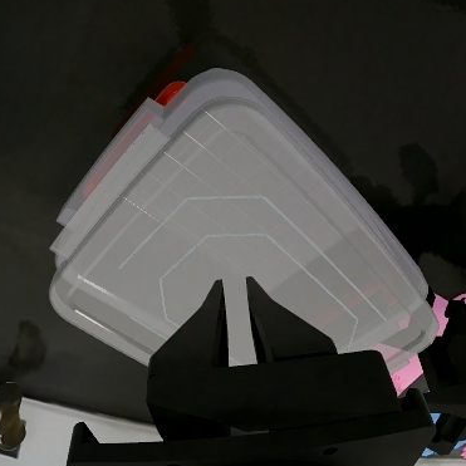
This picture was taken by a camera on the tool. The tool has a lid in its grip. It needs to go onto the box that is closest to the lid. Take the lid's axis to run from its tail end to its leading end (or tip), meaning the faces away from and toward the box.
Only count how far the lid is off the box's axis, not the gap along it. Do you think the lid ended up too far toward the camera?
No

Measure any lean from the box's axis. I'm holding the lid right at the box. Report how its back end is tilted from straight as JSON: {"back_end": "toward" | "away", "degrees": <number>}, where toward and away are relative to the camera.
{"back_end": "toward", "degrees": 4}

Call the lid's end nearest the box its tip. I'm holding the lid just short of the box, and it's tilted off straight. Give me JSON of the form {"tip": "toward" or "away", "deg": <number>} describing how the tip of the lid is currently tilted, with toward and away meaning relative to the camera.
{"tip": "away", "deg": 4}
